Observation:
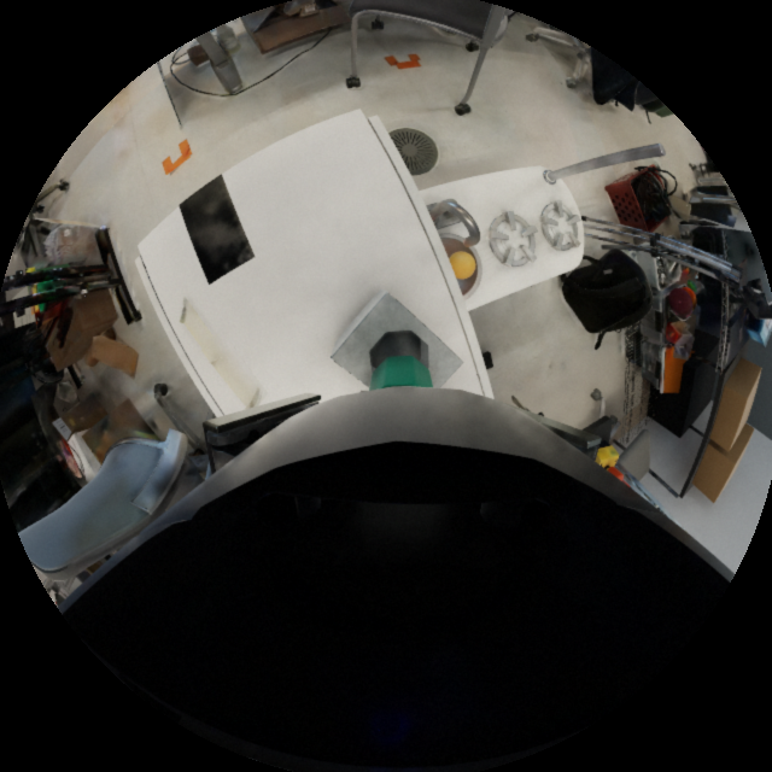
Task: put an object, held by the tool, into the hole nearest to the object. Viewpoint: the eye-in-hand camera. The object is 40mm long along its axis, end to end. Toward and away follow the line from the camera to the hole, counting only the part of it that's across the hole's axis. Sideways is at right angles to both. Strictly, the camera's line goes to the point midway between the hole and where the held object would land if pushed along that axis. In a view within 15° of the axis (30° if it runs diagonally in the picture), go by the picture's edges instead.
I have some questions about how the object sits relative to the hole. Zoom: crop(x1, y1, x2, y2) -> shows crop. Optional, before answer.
crop(350, 300, 530, 480)
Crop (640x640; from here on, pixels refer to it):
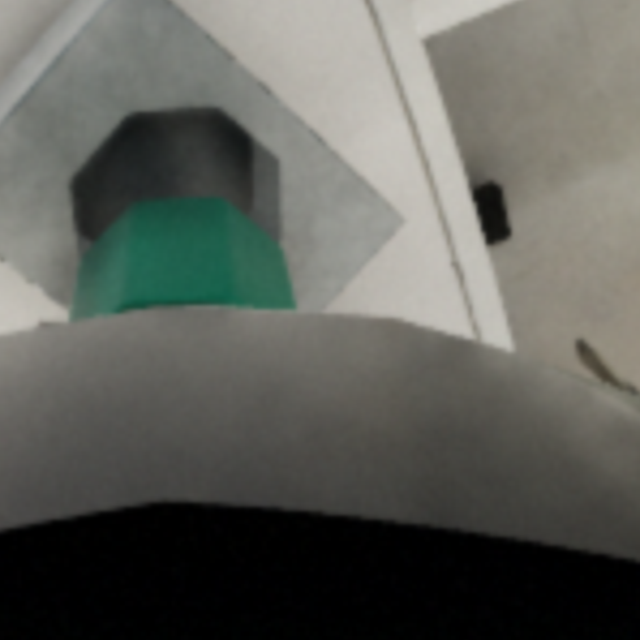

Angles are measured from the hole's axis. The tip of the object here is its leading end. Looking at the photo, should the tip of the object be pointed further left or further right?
It should be pointed further left.

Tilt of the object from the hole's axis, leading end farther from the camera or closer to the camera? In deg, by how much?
Closer, 1.5 degrees

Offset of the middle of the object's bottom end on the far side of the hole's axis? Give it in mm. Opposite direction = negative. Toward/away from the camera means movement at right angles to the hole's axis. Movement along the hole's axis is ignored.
12.6

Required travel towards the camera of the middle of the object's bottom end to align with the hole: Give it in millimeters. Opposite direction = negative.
12.6

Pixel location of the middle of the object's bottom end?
(183, 290)

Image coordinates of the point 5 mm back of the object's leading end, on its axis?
(183, 302)

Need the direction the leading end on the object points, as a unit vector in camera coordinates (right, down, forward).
[0.04, -0.47, 0.88]

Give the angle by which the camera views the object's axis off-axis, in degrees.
27.4 degrees

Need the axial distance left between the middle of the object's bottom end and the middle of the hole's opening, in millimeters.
5.3 mm

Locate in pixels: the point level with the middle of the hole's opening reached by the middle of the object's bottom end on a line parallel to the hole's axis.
(179, 280)
